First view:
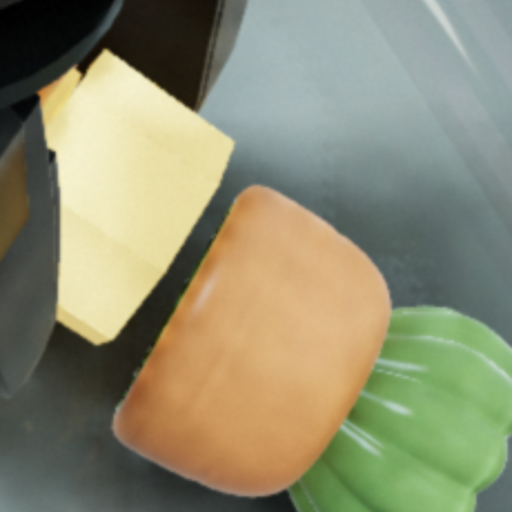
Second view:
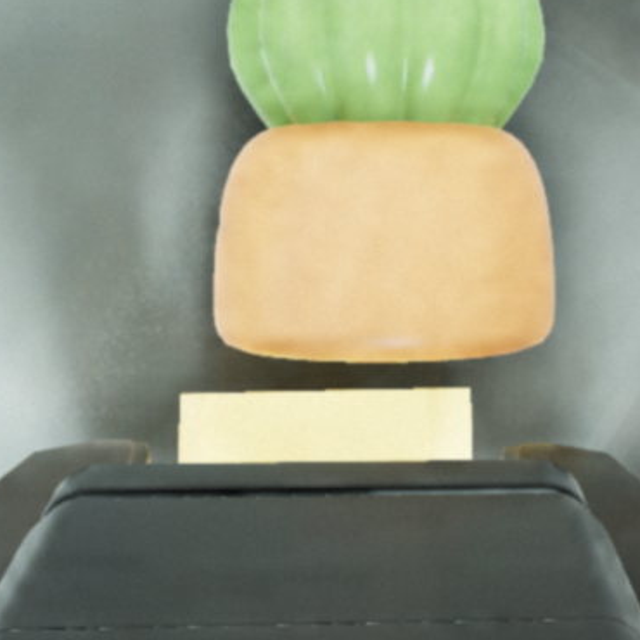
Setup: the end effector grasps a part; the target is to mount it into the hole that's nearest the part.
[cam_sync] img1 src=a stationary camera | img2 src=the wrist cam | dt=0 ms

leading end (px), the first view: (164, 247)
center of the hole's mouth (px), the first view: (176, 306)
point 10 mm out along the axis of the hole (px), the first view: (105, 265)
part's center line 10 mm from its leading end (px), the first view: (96, 202)
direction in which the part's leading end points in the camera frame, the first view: [0.82, 0.52, 0.23]
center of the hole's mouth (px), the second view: (384, 343)
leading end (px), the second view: (325, 390)
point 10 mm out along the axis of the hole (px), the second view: (385, 437)
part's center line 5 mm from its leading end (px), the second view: (325, 438)
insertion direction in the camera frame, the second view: [-0.01, -1.00, 0.08]
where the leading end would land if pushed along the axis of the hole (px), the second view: (325, 344)
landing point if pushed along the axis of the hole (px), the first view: (197, 266)
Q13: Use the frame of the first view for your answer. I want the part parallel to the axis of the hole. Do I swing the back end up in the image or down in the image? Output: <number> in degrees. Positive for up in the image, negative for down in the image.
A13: -4
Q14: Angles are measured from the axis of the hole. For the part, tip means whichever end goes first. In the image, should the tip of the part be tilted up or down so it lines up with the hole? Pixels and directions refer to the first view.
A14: up
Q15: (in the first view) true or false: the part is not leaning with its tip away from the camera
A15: false
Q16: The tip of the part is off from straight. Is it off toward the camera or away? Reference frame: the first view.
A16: away
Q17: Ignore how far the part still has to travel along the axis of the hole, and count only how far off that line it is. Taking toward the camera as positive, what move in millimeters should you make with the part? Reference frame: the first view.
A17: 3.0 mm
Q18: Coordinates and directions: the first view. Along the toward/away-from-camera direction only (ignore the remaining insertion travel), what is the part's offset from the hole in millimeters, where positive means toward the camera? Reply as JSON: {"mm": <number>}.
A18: {"mm": -3.0}
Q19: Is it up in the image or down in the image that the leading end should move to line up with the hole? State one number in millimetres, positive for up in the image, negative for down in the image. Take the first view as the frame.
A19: -5.6
